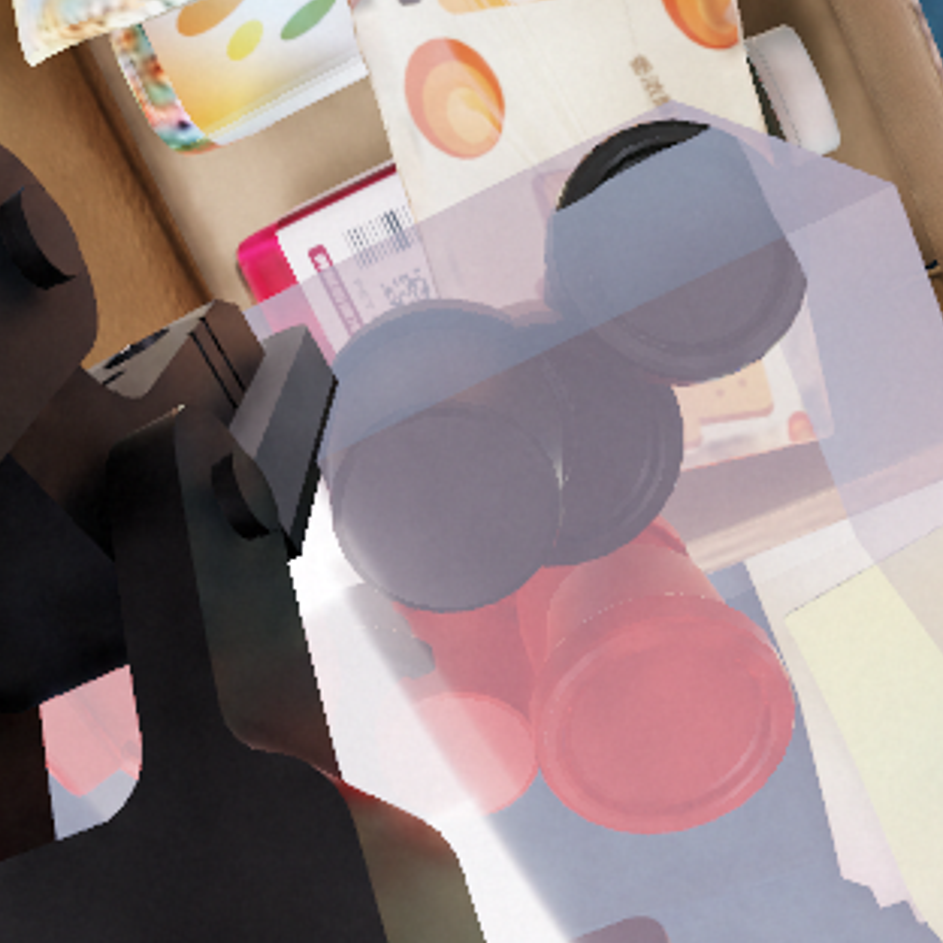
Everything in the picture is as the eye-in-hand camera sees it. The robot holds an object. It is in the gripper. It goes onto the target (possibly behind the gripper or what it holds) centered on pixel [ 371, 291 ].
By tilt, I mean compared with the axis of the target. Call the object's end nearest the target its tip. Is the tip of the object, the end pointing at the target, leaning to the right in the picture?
No
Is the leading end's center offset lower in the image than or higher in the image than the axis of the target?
Higher
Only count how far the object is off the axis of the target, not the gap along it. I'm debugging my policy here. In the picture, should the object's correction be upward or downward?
Downward
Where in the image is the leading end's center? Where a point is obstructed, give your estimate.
(459, 483)
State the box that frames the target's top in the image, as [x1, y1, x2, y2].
[244, 167, 485, 401]
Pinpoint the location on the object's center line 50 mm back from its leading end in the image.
(468, 652)
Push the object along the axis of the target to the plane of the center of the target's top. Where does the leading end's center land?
(550, 256)
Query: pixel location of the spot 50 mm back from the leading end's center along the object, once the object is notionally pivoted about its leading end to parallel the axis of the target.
(390, 656)
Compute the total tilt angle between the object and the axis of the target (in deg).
10°
